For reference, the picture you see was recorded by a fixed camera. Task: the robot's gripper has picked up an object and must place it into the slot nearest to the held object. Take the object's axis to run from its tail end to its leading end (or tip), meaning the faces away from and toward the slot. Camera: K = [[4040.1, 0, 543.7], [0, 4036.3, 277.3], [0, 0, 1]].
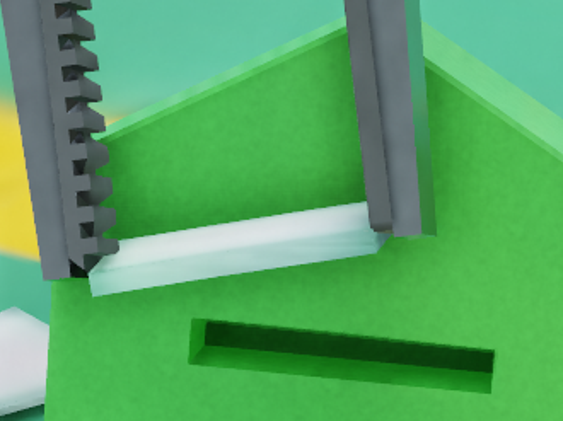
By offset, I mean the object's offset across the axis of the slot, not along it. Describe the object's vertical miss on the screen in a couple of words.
Too far up
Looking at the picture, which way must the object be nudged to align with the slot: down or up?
Down
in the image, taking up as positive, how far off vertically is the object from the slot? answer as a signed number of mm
+19.5 mm
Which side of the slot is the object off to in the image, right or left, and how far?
Left, 8.6 mm
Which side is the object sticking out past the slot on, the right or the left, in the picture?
left
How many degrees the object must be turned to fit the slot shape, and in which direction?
14° clockwise
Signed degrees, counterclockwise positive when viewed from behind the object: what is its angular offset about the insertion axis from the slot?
+14
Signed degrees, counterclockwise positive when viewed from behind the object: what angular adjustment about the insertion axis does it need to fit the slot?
-14
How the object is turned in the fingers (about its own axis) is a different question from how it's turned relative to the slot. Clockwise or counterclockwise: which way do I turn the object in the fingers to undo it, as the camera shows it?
clockwise
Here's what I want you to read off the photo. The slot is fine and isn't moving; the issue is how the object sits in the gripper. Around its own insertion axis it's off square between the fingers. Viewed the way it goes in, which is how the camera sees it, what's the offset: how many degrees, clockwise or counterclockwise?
2 degrees counterclockwise
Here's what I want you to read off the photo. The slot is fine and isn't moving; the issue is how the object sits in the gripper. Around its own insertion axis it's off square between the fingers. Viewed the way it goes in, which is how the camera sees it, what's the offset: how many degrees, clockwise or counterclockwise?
2 degrees counterclockwise
